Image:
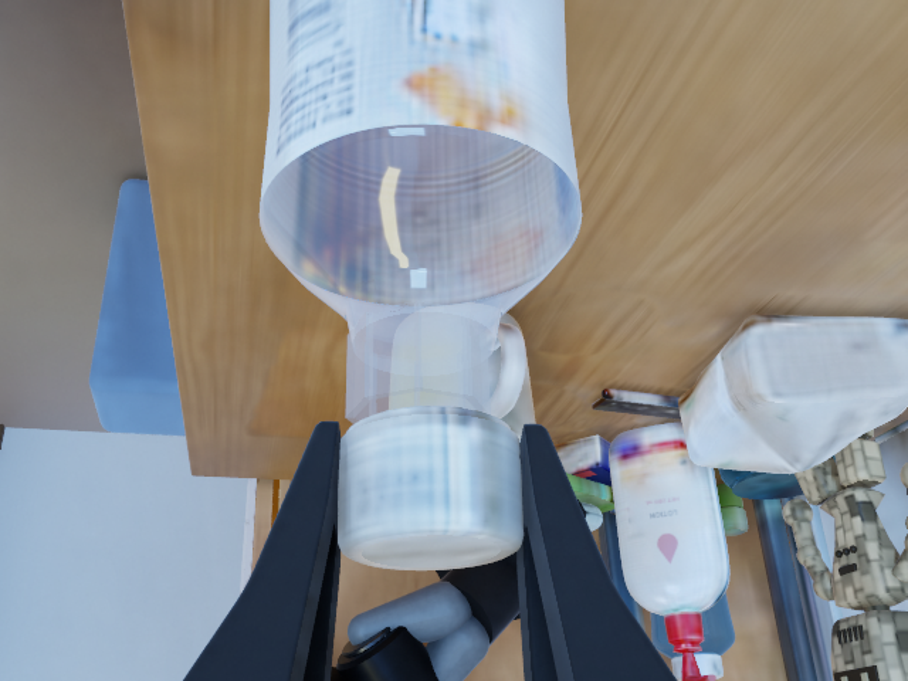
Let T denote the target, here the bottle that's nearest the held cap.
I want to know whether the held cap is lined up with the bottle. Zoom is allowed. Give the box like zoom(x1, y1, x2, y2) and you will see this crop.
zoom(260, 320, 530, 590)
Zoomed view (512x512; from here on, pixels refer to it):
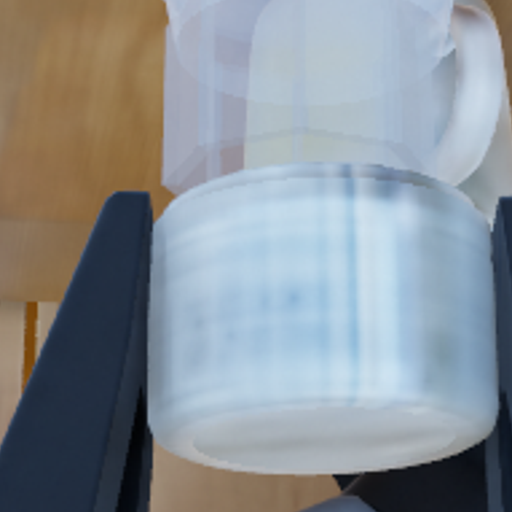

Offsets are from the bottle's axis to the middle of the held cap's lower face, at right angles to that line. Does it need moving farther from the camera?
Yes.

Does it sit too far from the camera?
No.
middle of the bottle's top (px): (300, 182)
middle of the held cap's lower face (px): (319, 216)
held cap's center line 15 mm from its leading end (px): (323, 388)
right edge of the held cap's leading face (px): (475, 212)
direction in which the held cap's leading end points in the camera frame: [-0.03, -0.90, 0.44]
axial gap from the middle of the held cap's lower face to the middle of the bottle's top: 3.8 mm
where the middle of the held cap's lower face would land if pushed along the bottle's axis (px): (318, 174)
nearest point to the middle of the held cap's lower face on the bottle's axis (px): (300, 224)
